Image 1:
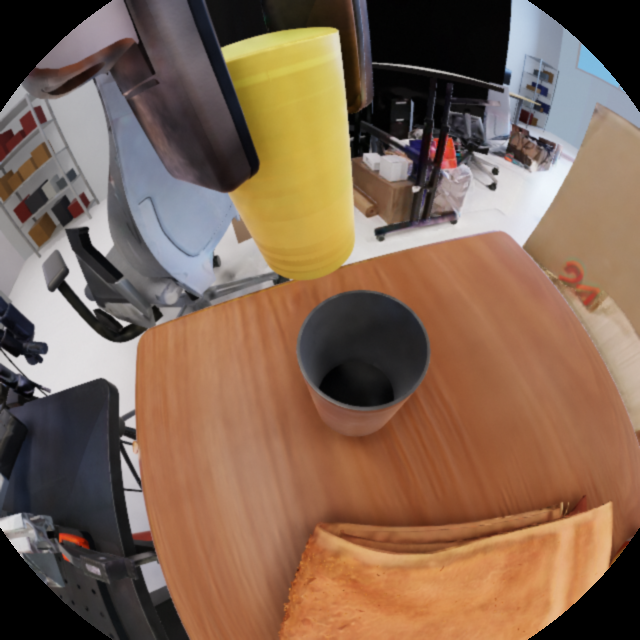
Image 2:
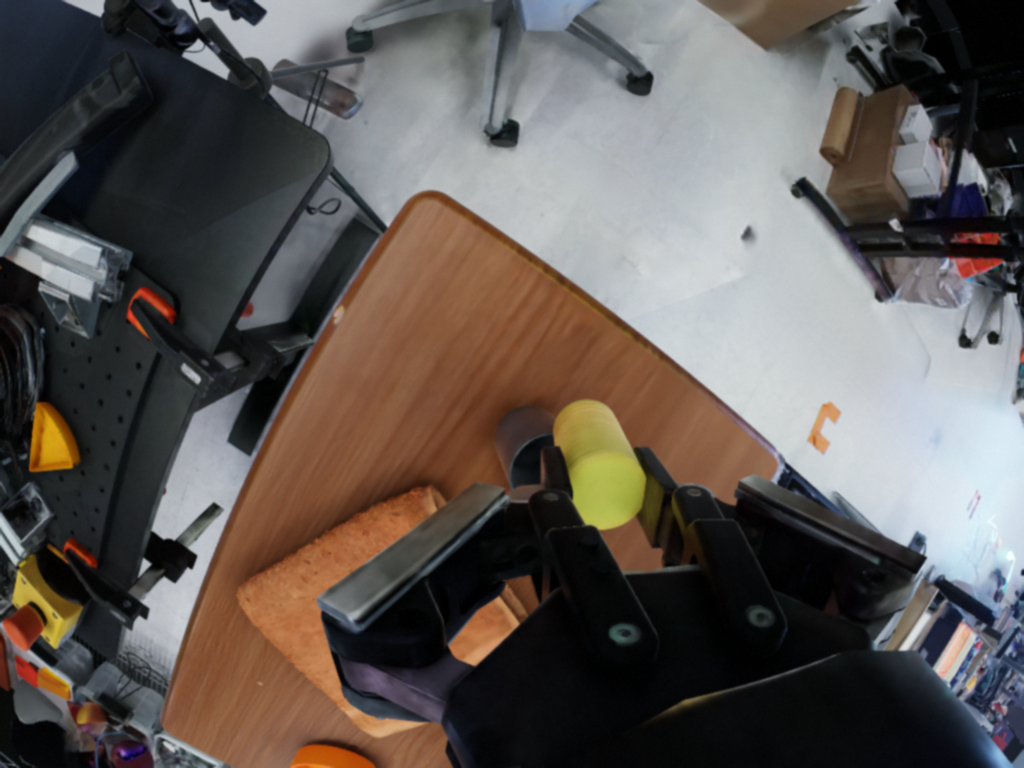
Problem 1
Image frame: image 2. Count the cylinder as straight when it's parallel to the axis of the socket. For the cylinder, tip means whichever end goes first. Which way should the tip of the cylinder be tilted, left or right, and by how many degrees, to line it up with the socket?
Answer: Left, 11.3 degrees
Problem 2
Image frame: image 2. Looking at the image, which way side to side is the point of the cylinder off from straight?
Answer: Right
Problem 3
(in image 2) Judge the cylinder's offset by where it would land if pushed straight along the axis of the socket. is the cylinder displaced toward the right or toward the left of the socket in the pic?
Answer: toward the right
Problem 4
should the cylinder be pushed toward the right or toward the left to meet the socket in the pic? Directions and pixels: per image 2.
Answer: toward the left
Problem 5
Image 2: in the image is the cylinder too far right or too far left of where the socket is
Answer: too far right
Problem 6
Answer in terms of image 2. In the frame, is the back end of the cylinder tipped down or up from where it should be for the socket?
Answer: down
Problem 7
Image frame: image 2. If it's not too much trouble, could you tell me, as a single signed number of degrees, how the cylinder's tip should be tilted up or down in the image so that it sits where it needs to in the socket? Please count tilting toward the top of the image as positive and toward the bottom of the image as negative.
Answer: -4.6°
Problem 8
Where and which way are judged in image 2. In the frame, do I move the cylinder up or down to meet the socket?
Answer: down
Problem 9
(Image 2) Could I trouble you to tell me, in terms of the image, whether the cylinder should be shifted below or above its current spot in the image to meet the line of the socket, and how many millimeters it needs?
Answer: Below, 28.7 mm
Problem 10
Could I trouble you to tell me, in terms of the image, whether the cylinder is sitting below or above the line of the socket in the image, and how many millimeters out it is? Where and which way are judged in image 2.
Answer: Above, 28.7 mm
